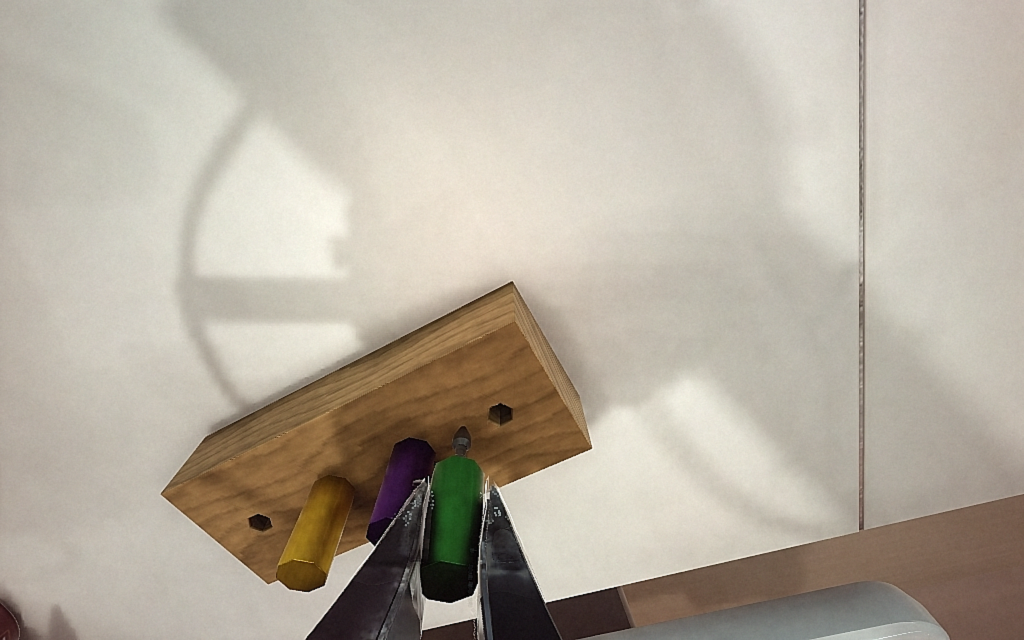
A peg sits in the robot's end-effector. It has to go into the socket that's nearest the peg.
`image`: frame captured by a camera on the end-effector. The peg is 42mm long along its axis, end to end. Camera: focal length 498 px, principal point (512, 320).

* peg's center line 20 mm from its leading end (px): (456, 488)
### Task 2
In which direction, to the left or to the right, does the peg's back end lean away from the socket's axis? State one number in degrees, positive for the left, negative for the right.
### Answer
1
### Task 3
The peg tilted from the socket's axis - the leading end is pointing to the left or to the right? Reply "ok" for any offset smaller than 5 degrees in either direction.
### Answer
ok
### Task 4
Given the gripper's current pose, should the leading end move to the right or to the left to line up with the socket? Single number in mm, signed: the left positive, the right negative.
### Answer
-9
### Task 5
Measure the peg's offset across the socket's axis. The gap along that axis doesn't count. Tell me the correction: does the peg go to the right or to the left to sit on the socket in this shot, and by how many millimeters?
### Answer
To the right, 9 millimeters
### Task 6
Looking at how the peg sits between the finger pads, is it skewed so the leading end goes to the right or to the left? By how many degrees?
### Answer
0 degrees
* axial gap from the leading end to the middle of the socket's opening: 3 mm
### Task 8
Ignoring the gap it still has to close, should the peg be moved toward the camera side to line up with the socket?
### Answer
Yes
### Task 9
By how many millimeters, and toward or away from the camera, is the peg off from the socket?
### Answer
3 mm away from the camera.
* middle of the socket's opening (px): (500, 414)
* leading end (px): (463, 428)
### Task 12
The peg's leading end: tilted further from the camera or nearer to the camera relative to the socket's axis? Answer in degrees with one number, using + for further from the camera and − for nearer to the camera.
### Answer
0
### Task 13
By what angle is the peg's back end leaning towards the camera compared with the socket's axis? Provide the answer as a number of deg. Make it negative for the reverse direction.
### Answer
0
